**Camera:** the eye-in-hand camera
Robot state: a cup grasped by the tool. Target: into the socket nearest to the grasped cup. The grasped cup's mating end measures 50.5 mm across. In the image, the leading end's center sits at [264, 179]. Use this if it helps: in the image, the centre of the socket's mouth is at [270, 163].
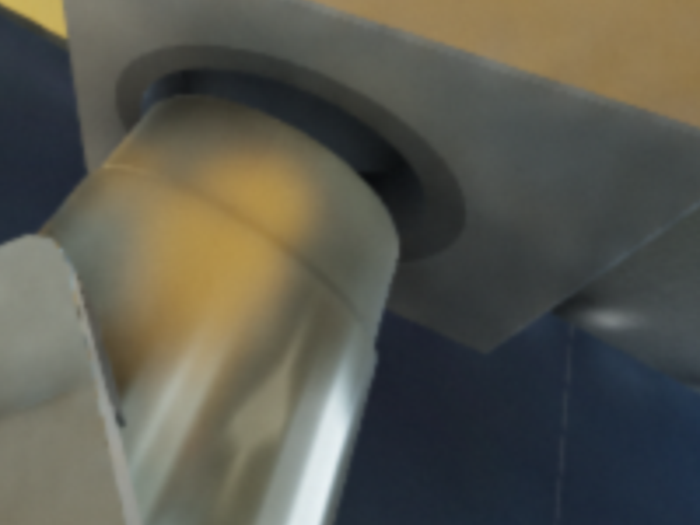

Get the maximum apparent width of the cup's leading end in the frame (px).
282 px
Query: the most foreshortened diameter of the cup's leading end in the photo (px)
111 px
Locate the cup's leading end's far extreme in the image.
[248, 224]
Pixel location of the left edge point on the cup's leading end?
[151, 115]
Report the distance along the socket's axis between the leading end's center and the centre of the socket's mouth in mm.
3.5 mm
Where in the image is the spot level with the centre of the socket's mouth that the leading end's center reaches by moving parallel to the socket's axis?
[271, 163]
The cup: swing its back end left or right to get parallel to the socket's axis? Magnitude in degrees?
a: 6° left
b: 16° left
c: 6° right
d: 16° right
c
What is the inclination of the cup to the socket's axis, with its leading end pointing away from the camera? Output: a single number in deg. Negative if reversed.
-2
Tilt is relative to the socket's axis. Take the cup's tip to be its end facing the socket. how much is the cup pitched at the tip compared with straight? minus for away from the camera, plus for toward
+2°
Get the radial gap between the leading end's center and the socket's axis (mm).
0.1 mm
